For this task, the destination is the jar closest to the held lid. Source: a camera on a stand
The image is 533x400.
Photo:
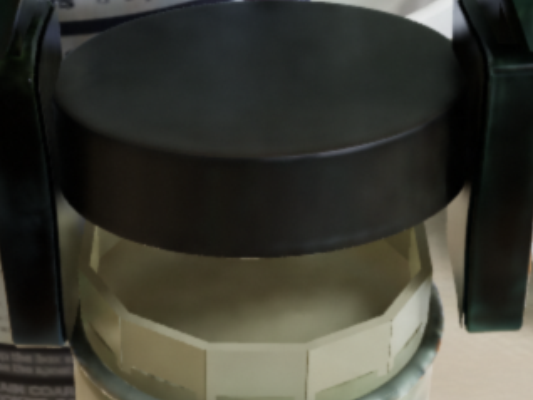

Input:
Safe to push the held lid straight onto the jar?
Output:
Not yet. Tilt the held lid's top 2.9° to the right and 6.5° nearer to the camera, pivoting on its leading end. Move the held lid 1.0 mm to the left and 2.7 mm nearer to the camera. Then slide it straight on.

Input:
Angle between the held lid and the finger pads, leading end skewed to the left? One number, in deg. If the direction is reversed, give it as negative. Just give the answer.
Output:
-0.5
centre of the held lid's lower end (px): (263, 159)
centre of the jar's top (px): (253, 241)
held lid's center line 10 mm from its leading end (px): (261, 82)
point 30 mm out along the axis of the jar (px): (258, 22)
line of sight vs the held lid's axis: 64.8°
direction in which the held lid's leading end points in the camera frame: [0.03, 0.88, 0.46]

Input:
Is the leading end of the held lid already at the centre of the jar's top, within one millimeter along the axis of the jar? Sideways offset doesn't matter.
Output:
no
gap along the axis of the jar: 10.3 mm
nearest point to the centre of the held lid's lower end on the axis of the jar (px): (255, 170)
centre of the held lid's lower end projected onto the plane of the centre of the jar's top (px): (262, 229)
